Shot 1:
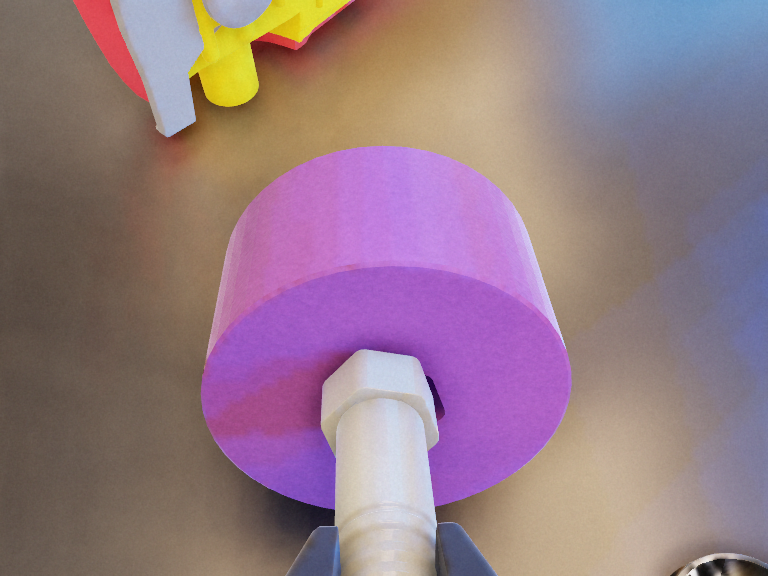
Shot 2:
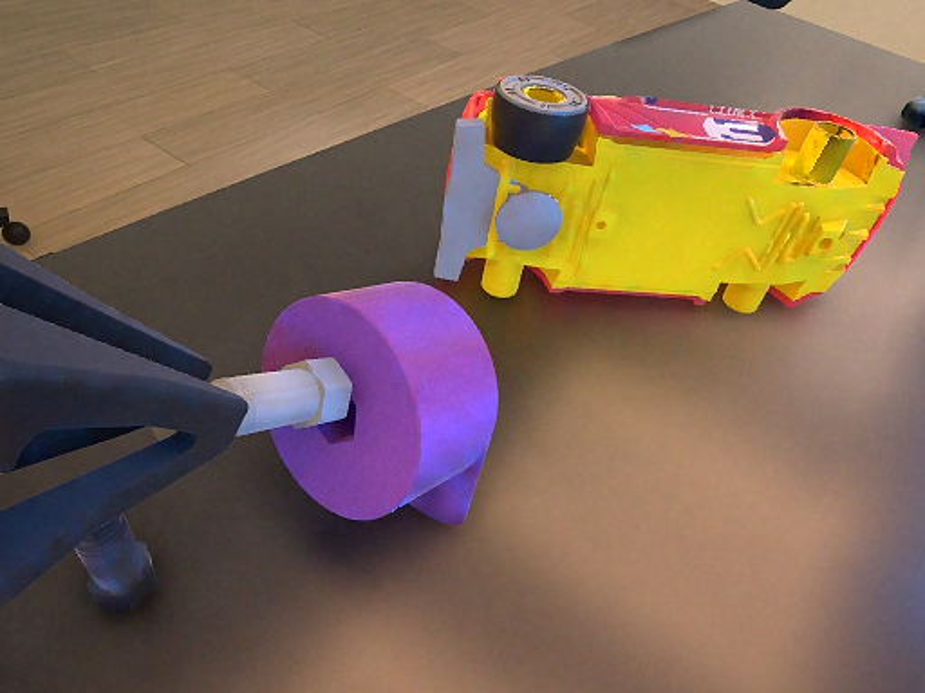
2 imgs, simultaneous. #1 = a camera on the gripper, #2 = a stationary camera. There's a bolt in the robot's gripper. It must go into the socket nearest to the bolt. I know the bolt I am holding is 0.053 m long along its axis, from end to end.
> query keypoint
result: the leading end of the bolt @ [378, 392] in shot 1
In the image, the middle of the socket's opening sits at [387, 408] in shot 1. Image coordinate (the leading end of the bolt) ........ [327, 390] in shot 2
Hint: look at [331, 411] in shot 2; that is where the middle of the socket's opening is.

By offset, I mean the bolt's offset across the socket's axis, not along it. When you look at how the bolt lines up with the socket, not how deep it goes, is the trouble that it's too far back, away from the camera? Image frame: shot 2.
No
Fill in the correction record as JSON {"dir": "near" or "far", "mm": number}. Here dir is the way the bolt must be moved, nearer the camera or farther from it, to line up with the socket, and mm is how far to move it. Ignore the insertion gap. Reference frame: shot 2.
{"dir": "far", "mm": 4.9}
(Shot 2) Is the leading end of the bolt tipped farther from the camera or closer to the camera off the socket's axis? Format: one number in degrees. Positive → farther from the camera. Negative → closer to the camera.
+7
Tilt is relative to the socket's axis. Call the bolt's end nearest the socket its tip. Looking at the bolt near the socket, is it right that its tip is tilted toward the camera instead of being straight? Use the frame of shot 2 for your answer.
No
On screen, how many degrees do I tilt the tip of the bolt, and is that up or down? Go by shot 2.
6°, up
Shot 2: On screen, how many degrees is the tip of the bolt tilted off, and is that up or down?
6°, down
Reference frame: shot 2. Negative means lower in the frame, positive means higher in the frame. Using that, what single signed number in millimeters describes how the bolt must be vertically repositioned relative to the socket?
-6.4 mm
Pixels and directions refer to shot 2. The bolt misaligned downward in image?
No
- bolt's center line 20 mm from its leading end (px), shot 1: [382, 470]
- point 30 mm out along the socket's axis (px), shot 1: [396, 547]
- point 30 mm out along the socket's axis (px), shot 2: [248, 440]
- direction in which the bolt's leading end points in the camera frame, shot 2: [0.54, -0.07, 0.84]
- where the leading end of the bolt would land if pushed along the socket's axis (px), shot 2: [334, 387]
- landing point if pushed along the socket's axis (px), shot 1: [377, 380]
